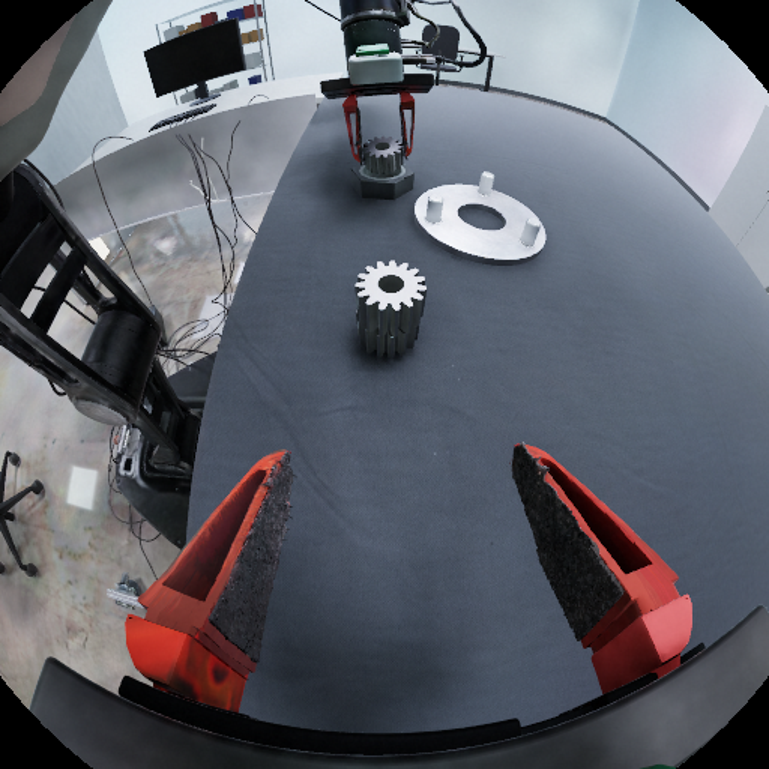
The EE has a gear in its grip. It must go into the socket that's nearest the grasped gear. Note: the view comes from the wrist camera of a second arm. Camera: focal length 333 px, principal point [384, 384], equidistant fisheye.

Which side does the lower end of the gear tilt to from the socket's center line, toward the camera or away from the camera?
away
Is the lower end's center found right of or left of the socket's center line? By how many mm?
right, 1.8 mm
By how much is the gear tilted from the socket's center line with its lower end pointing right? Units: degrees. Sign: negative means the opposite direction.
4
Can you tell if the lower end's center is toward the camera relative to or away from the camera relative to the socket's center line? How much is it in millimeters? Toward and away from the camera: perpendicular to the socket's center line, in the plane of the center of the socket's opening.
Can't tell exactly from this view: probably between 14.0 mm toward and 4.0 mm away. I'd look again from closer, or from another side.
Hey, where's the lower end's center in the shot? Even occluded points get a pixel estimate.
[384, 163]
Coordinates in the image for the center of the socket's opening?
[382, 170]
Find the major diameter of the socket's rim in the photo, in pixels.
39 px
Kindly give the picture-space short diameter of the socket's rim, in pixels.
16 px
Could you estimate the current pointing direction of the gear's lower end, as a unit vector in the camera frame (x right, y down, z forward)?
[0.06, 0.24, 0.97]
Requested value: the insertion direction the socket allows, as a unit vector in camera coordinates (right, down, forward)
[-0.01, 0.47, 0.88]
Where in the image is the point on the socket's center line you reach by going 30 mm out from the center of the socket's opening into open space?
[382, 146]
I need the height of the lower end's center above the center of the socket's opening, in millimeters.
8.8 mm
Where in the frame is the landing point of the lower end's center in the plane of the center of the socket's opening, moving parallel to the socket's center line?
[383, 170]
